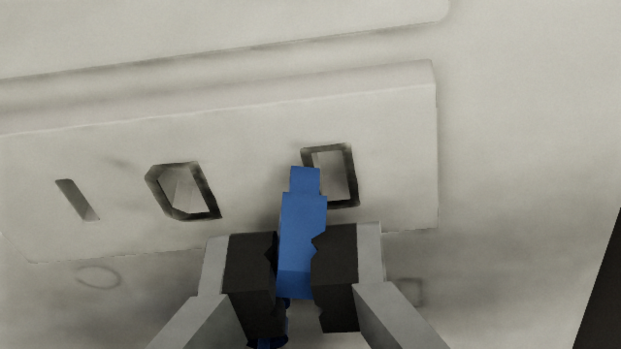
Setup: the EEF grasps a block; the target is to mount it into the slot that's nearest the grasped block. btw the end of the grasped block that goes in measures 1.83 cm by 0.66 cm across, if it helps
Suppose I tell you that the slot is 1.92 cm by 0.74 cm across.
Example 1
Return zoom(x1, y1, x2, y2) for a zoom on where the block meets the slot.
zoom(220, 90, 440, 310)
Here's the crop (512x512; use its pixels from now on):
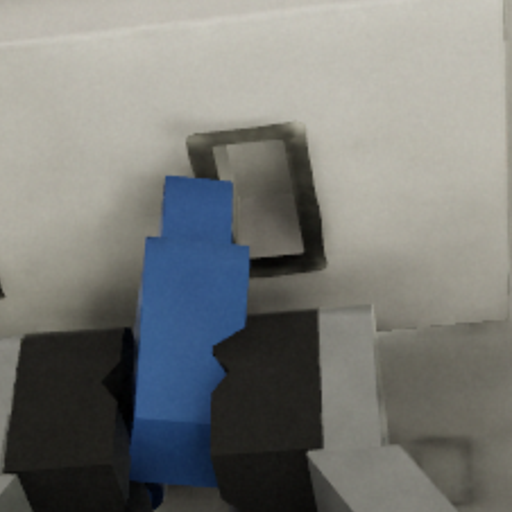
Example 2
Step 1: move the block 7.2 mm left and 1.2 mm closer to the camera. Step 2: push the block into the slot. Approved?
Not yet. That move goes the wrong way. Tilt the block's tail end 4.4 degrees farther from the camera, pivoting on its leading end. Twist it 16.2 degrees counterclockwise, as seen from its tail end. Move the block 7.2 mm right and 1.2 mm closer to the camera. Then guide it straight in.
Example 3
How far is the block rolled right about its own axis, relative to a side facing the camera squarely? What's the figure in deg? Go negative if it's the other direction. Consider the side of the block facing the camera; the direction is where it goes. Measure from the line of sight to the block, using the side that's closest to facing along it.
+4.6
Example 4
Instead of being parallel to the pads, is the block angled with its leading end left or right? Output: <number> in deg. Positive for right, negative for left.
0.0
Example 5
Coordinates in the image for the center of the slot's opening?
[260, 205]
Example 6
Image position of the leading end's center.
[189, 241]
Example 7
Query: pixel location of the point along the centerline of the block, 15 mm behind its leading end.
[184, 356]
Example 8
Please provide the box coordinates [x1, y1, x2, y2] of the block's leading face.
[149, 174, 232, 303]
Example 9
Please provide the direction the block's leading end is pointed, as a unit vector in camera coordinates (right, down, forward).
[0.02, -0.70, 0.71]
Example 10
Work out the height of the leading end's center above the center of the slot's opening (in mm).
4.0
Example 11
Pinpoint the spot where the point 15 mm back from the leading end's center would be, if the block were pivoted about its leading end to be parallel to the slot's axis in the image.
[186, 363]
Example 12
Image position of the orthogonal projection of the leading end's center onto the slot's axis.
[260, 234]
